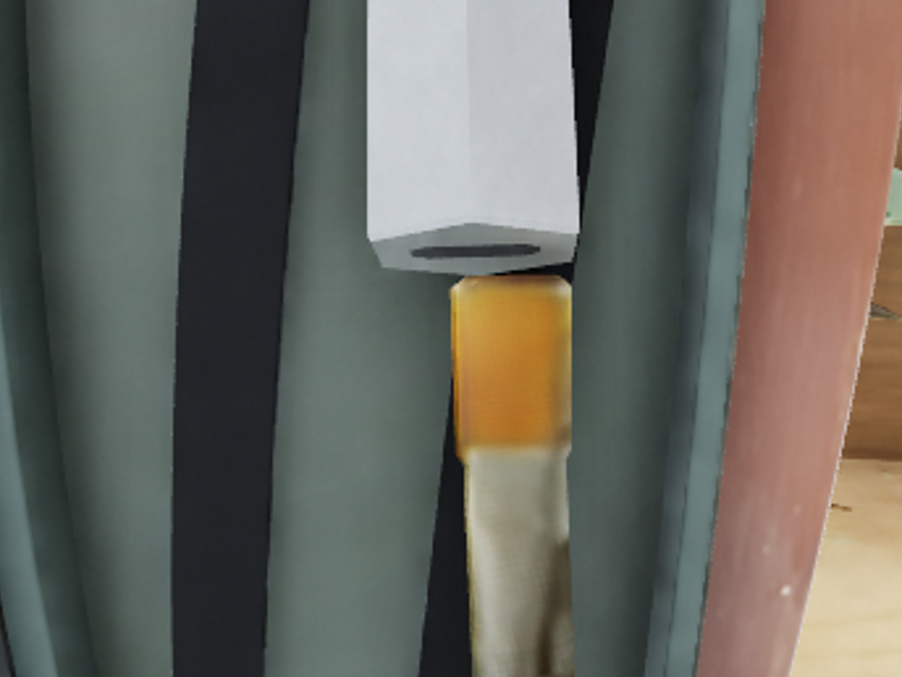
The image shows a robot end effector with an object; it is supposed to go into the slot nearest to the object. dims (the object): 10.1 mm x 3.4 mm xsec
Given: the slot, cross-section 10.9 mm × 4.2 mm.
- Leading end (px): (510, 277)
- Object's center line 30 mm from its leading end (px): (524, 634)

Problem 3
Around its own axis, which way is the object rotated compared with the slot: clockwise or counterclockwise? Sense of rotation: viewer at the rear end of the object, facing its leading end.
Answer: Clockwise
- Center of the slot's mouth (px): (475, 251)

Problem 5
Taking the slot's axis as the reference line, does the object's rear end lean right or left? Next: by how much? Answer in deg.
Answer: 0°

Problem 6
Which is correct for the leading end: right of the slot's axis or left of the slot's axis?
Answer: Right

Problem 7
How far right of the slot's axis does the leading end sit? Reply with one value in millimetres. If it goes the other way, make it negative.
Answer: 2.9

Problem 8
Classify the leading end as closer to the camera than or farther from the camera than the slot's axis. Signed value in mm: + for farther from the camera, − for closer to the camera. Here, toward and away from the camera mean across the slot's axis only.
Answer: 0.5

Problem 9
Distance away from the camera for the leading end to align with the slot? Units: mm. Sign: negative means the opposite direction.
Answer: -0.5
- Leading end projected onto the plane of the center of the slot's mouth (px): (509, 252)

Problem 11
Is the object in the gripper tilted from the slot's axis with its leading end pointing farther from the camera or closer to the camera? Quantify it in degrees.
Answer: Closer, 6°
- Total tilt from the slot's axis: 6°
